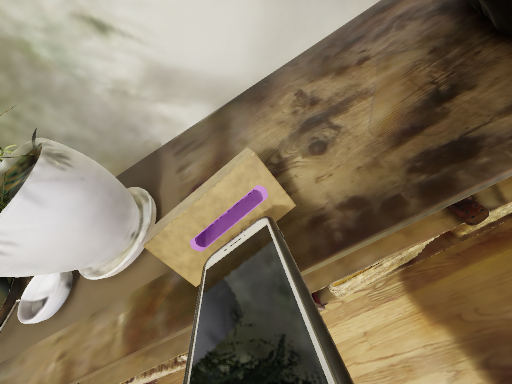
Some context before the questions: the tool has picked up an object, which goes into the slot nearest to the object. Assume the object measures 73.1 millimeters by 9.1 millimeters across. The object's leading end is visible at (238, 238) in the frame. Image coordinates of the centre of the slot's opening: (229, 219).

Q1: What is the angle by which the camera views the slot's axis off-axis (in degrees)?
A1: 25.6
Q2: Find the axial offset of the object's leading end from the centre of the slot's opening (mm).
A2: 23.8
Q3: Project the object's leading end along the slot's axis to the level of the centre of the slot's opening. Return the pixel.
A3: (235, 225)
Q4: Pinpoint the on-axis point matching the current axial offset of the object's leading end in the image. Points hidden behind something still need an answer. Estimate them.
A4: (231, 231)
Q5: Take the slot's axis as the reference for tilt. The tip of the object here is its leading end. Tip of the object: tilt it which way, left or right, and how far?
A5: 4.5° to the left
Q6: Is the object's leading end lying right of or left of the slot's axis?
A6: right
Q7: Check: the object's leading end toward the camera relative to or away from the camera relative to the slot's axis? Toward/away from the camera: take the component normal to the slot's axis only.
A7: away
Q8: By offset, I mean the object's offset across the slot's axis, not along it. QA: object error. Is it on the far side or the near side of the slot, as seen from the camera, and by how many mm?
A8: Far side, 8.5 mm
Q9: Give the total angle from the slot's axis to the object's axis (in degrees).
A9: 4.6
